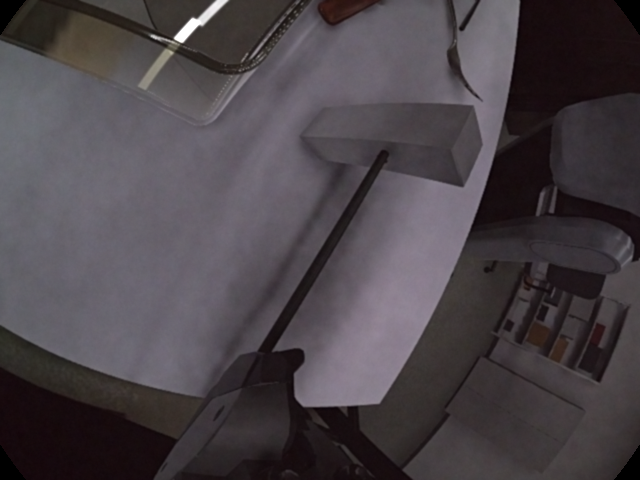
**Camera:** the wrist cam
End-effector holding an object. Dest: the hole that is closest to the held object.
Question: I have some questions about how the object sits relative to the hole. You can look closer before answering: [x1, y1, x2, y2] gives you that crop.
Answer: [330, 110, 430, 210]
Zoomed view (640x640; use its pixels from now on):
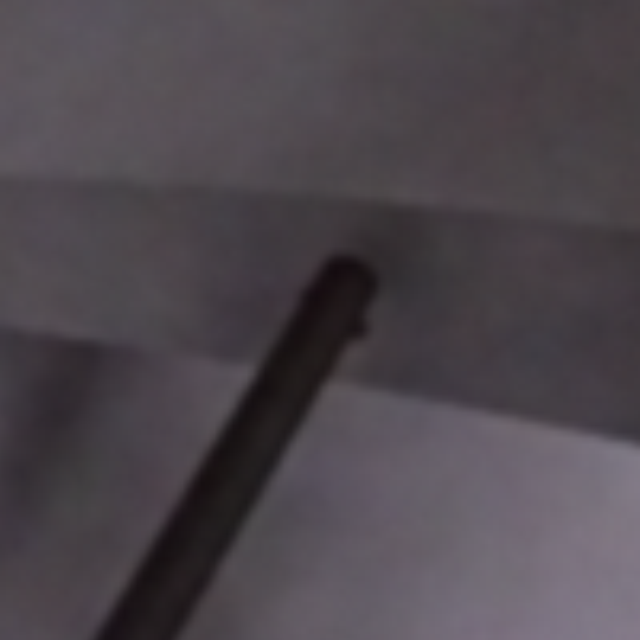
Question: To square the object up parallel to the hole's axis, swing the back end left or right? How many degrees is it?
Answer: Left, 3°
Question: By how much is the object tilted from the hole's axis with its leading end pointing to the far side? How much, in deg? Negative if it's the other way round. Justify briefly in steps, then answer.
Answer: If it were straight, the object would be seen about 60° from end-on
It's seen about 60° from end-on
Its back end leans 60 - 60 = 0°
Final answer: 0
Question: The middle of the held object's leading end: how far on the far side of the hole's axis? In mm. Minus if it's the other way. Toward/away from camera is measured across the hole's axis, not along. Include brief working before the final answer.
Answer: Leading end at (357, 265), hole at (333, 312)
Gap along the axis ≈ 0.3 mm
Pushed straight in, it lands at (359, 261)
Its miss has a component of 57.0 px to the near side
Scale that way ≈ 7.42 px/mm
Offset = 57.0 / 7.42 = 7.7 mm
Final answer: -7.7
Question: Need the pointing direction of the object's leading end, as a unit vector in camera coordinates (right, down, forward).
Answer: [0.52, -0.85, 0.11]
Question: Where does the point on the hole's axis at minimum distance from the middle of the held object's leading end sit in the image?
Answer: (331, 316)
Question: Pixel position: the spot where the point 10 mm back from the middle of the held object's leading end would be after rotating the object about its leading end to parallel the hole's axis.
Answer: (278, 381)
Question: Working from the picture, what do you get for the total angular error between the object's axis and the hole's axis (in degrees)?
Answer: 3°
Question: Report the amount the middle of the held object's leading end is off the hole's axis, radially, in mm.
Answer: 7.7 mm
